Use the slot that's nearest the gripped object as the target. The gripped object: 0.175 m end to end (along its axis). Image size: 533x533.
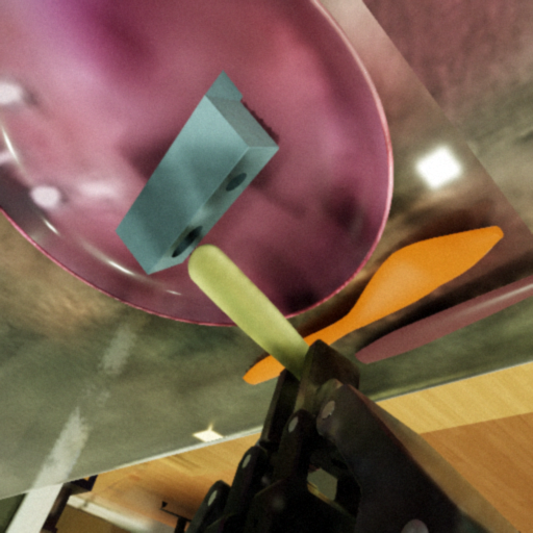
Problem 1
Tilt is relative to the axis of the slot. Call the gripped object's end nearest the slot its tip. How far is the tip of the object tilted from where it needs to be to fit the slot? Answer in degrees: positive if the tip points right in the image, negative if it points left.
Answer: -6.1°

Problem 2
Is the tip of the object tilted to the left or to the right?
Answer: The tip is tilted to the left.
